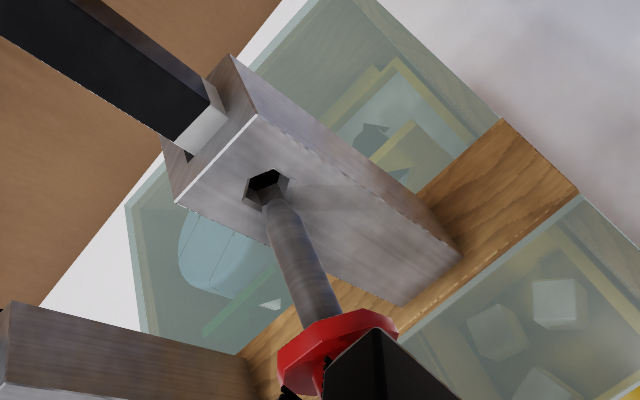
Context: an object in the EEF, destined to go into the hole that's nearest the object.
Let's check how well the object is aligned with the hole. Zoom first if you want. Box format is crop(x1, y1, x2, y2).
crop(170, 100, 400, 330)
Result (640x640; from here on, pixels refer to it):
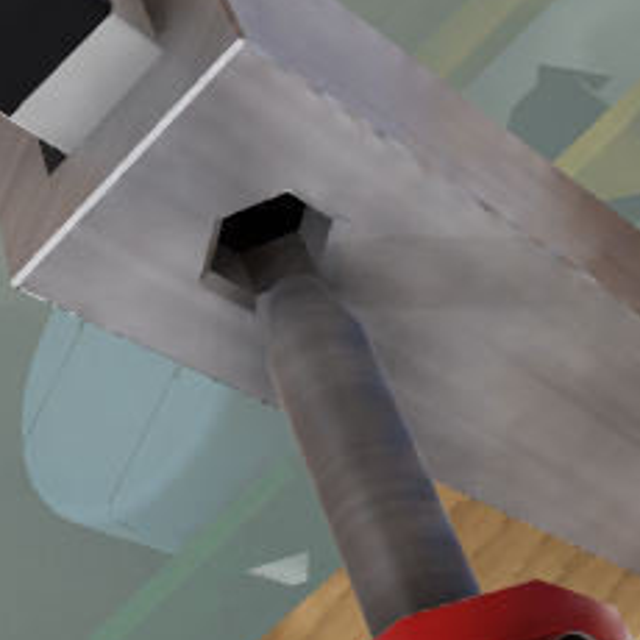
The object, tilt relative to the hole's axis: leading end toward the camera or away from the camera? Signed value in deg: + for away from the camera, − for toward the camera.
-5
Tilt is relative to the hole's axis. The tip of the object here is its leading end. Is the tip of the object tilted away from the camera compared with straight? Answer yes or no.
no
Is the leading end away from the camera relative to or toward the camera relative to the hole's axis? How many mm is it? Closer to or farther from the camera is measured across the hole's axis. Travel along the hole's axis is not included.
away, 1.6 mm
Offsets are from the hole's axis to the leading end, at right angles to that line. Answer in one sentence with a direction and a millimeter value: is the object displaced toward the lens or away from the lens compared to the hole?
It is displaced 1.6 mm away from the lens.
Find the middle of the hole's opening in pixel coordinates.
(274, 252)
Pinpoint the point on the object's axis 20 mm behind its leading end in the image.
(405, 563)
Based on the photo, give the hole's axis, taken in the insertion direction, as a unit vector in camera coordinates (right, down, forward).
[-0.34, -0.65, 0.68]
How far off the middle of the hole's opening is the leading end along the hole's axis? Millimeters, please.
1.9 mm
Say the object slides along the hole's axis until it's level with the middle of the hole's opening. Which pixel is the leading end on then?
(283, 269)
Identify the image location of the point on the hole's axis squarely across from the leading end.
(283, 272)
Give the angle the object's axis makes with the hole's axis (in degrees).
5 degrees
